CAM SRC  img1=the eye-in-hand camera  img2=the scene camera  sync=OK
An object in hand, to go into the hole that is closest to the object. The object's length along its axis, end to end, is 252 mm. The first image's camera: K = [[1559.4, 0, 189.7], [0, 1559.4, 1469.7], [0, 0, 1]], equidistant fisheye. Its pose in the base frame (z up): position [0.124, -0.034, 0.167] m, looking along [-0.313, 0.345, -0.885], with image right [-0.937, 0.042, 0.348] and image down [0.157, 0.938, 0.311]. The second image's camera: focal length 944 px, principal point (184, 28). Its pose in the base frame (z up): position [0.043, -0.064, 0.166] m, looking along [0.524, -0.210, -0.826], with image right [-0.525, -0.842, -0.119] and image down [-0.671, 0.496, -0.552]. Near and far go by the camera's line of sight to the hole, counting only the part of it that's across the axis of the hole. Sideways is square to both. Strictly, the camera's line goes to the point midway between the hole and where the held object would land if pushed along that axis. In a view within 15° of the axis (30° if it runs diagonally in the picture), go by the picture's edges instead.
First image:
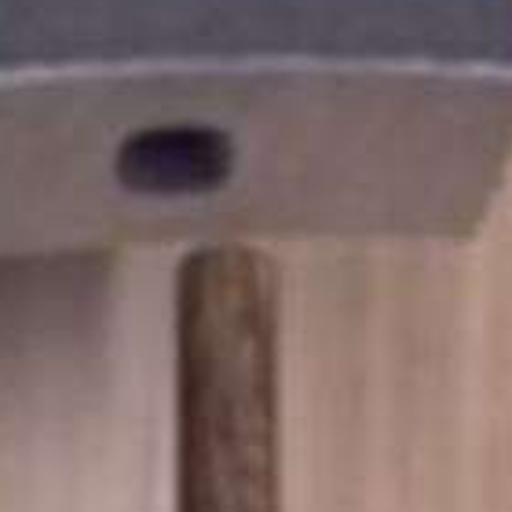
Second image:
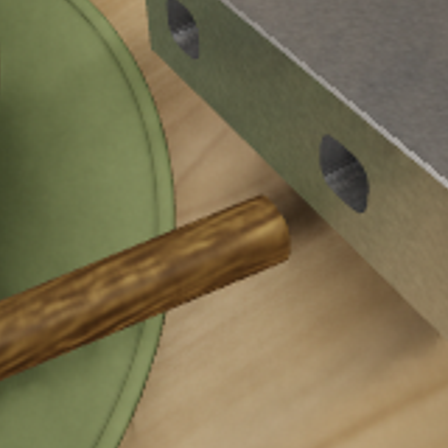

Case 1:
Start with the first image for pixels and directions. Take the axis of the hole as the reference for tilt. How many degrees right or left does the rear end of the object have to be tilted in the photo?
6.9° right.

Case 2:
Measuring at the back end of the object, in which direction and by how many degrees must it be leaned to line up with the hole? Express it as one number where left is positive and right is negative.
-6.9°

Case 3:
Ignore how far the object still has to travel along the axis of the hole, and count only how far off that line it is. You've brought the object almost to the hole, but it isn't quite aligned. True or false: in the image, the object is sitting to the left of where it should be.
False

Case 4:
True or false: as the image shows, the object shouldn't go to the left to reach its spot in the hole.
False

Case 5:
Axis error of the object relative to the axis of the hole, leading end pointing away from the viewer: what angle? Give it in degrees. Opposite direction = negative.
1.2
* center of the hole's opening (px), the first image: (175, 161)
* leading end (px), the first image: (225, 268)
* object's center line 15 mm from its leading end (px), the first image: (226, 426)
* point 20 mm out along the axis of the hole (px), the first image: (207, 355)
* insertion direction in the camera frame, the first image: [-0.12, -0.98, -0.14]
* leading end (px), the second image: (277, 225)
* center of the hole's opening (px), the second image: (343, 174)
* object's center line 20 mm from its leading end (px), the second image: (120, 290)
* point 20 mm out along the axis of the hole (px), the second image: (209, 246)
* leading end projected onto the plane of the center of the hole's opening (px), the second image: (355, 183)
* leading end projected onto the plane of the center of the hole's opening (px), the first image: (205, 158)

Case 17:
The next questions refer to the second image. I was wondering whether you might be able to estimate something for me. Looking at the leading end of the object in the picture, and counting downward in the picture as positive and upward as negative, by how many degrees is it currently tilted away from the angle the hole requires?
+5.6°
